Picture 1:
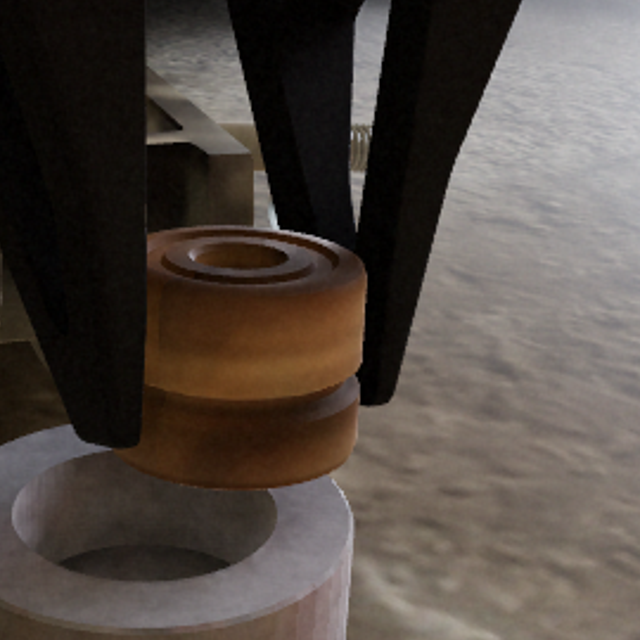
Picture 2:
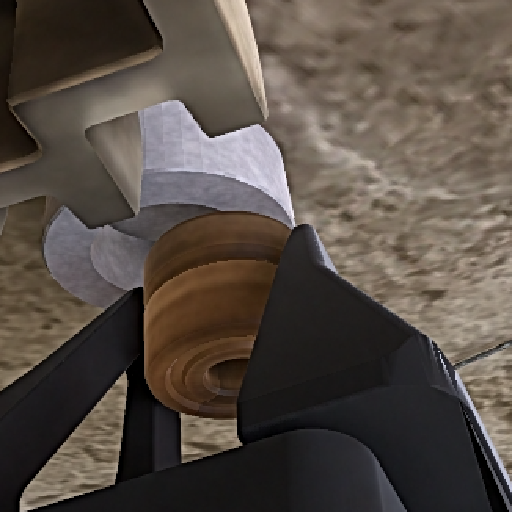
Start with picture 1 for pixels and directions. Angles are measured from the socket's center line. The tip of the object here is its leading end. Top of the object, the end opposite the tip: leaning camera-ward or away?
Away

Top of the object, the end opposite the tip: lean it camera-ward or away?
Camera-ward

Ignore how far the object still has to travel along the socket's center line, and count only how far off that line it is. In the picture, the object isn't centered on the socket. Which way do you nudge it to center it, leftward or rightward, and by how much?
Leftward, 11 mm

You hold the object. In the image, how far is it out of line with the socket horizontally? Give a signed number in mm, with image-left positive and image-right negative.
-11 mm

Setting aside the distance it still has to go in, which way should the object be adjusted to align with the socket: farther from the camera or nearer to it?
Nearer

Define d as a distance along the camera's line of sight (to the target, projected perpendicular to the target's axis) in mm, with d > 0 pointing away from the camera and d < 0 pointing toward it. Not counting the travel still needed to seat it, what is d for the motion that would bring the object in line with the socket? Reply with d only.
-5

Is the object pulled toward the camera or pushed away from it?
pushed
